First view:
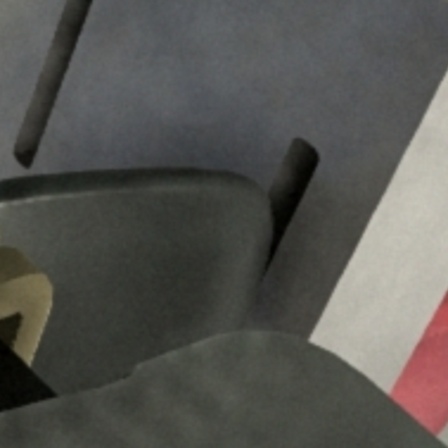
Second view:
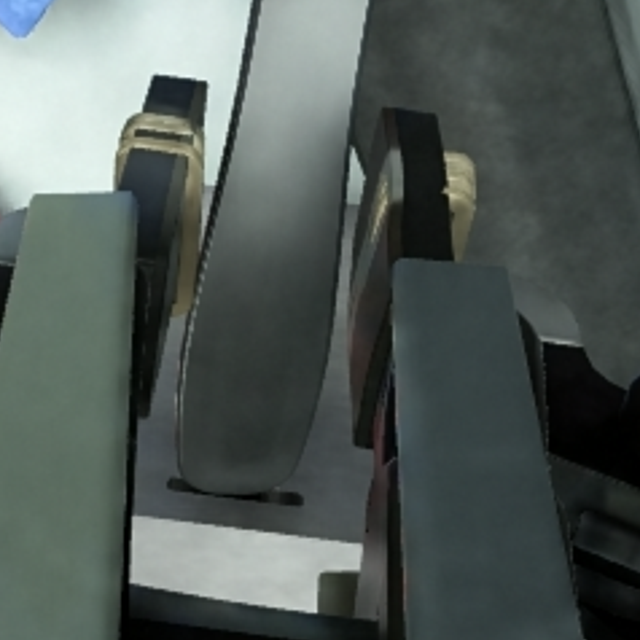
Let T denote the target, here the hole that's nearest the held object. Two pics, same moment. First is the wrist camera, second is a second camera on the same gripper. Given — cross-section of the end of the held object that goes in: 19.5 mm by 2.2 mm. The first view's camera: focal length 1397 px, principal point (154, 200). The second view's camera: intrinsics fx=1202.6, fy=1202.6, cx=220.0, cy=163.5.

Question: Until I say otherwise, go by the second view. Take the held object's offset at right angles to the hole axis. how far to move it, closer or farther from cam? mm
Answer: farther, 2 mm
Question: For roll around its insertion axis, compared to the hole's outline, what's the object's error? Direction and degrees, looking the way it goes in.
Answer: Counterclockwise 9.1°
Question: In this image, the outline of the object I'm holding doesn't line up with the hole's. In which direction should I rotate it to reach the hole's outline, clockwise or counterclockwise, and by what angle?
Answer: Clockwise, 9.1°.
